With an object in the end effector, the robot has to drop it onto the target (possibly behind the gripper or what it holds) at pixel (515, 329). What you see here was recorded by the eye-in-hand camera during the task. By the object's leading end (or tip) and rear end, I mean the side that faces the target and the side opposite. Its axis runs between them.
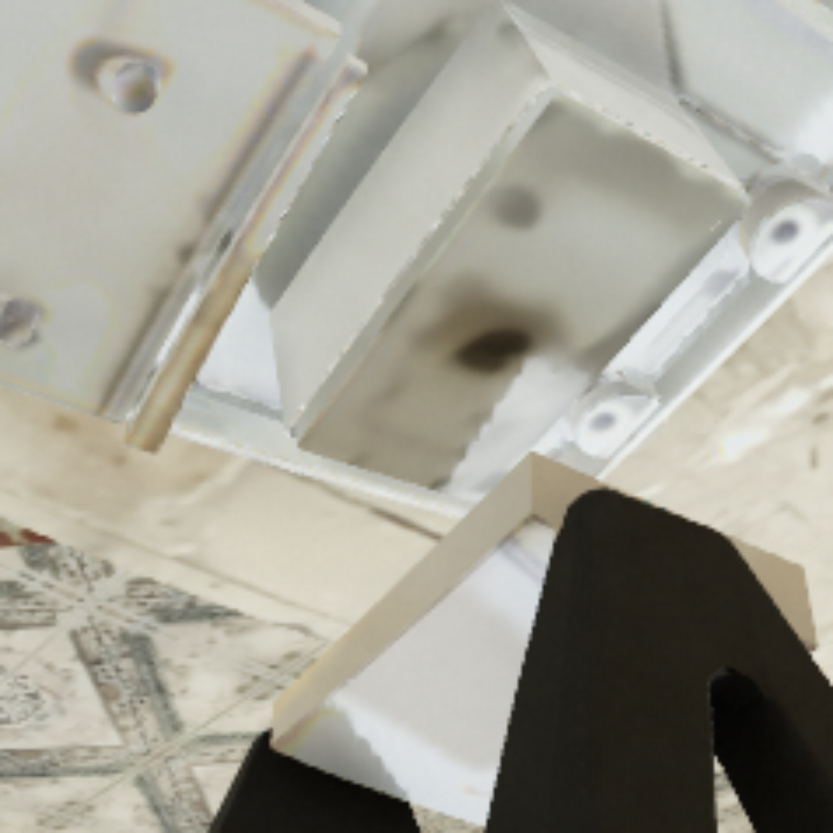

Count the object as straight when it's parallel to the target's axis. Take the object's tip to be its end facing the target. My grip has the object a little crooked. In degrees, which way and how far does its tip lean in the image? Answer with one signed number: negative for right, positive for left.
-12°

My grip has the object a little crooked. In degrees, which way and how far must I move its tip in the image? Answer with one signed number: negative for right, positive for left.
12°

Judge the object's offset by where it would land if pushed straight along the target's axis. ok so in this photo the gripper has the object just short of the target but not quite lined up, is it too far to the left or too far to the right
too far to the left

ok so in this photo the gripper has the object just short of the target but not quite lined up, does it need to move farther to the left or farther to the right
farther to the right

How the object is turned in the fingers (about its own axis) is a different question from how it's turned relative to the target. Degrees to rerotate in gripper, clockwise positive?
+6°

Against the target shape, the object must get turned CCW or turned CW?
CW

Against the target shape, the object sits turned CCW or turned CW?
CCW

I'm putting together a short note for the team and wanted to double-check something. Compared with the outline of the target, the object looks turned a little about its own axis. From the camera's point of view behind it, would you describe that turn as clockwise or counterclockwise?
Counterclockwise

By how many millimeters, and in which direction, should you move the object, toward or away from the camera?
14.5 mm toward the camera
